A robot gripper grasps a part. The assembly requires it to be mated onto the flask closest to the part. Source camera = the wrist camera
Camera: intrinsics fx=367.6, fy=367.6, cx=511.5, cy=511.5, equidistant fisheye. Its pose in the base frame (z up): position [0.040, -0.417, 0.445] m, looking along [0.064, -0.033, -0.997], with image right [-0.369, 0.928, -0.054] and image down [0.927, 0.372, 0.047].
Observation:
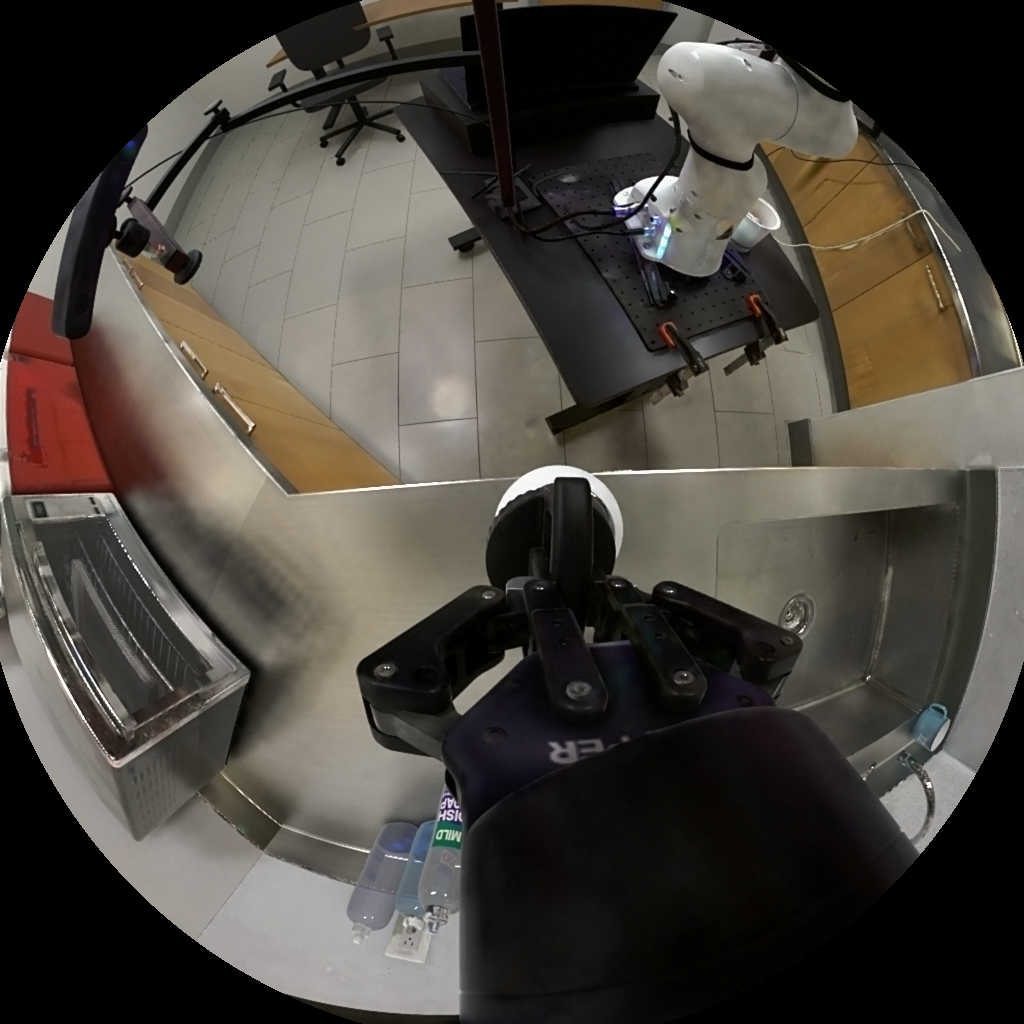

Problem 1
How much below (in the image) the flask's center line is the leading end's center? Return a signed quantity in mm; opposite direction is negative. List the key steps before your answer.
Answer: Leading end at (546, 547), flask at (563, 537)
Gap along the axis ≈ 8.2 mm
Pushed straight on, it lands at (546, 545)
Its miss has a component of 8.3 px toward the bottom of the picture
Scale that way ≈ 1.69 px/mm
Offset = 8.3 / 1.69 = 4.9 mm
Answer: 4.9

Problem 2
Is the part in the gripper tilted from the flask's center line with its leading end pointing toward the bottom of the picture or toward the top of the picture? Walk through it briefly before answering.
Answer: Leading end at (546, 547)
50 mm back along its center line: (565, 581)
If it were straight, that would be at (551, 564)
The difference has a component of 18.0 px toward the bottom of the picture
At about 2.25 px/mm, that's 18.0 / 2.25 = 8.0 mm
Its rear end leans asin(8.0 / 50) = 9° that way, so its leading end points toward the top of the picture
Answer: up

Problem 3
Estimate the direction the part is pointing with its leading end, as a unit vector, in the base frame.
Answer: [-0.10, -0.18, -0.98]

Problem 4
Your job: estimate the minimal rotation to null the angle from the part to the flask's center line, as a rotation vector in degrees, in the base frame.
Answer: [10, -6, 0]

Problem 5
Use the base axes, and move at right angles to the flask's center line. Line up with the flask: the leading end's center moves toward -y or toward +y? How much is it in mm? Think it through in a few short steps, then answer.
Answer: Move to the right ≈ 10.1 mm, along [-0.37, 0.93, 0.00]
Move toward the bottom of the picture ≈ -4.9 mm, along [0.93, 0.37, 0.00]
y: 10.1 × 0.93 + -4.9 × 0.37 = 7.6 mm
Answer: +y, 7.6 mm

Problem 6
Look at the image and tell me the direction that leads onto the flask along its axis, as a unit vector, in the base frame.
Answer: [0.00, 0.00, -1.00]
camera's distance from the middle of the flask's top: 21.6 cm
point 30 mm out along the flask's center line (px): (568, 544)
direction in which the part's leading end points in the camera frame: [-0.07, -0.21, 0.98]
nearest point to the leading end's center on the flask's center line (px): (564, 538)
